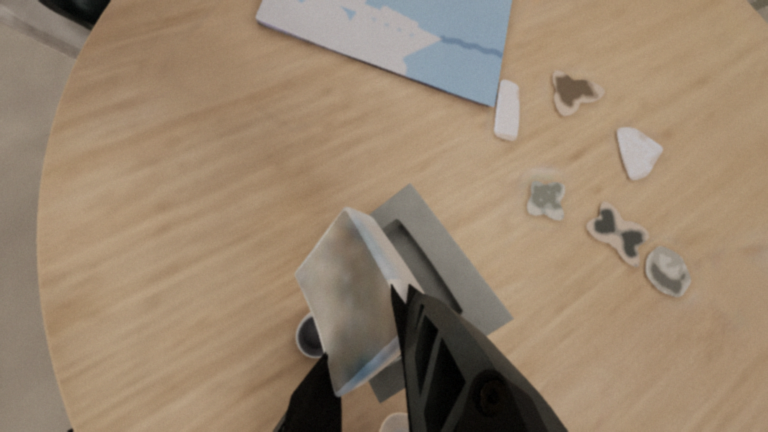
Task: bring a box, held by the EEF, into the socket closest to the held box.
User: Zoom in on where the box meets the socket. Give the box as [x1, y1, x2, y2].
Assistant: [220, 110, 520, 410]
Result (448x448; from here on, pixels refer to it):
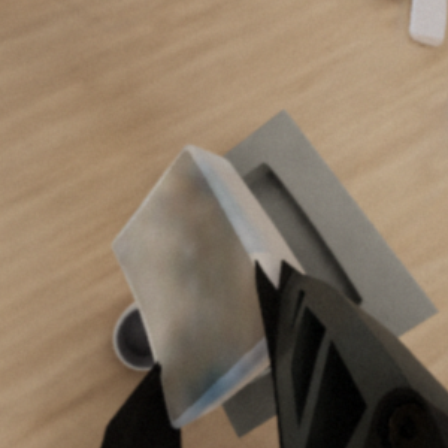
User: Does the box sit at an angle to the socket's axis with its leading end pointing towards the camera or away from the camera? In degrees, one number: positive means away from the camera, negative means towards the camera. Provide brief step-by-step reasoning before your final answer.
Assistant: Leading end at [222, 274]
20 mm back along its center line: [181, 275]
If it were straight, that would be at [196, 278]
The difference has a component of 16.0 px away from the camera
At about 3.14 px/mm, that's 16.0 / 3.14 = 5.1 mm
Its rear end leans asin(5.1 / 20) = 15° that way, so its leading end points towards the camera
=> -15
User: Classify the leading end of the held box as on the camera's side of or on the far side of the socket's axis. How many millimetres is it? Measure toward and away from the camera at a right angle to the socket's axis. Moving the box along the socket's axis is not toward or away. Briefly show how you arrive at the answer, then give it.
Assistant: Leading end at [222, 274], socket at [257, 266]
Gap along the axis ≈ 23.5 mm
Pushed straight in, it lands at [245, 269]
Its miss has a component of 12.4 px away from the camera
Scale that way ≈ 2.48 px/mm
Offset = 12.4 / 2.48 = 5.0 mm
=> Far side, 5.0 mm
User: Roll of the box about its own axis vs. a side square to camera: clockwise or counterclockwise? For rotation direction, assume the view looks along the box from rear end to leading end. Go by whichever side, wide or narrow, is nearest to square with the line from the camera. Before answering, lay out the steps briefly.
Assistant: Across its leading end, its midline runs from [184, 202] to [271, 364]
Square to the camera, that would run from [221, 181] to [224, 378]
So it's rolled about 34° counterclockwise
=> Counterclockwise
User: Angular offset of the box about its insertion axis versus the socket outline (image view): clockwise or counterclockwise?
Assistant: counterclockwise
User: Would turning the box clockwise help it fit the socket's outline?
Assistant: Yes.
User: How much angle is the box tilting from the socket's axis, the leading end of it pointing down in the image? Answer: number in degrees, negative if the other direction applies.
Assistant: 5
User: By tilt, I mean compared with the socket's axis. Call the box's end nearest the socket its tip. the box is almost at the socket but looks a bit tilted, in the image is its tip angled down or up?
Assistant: its tip is angled down.
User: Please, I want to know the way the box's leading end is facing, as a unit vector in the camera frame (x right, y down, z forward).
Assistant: [0.57, 0.21, 0.80]
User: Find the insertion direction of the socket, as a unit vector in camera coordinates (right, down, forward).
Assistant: [0.32, 0.19, 0.93]
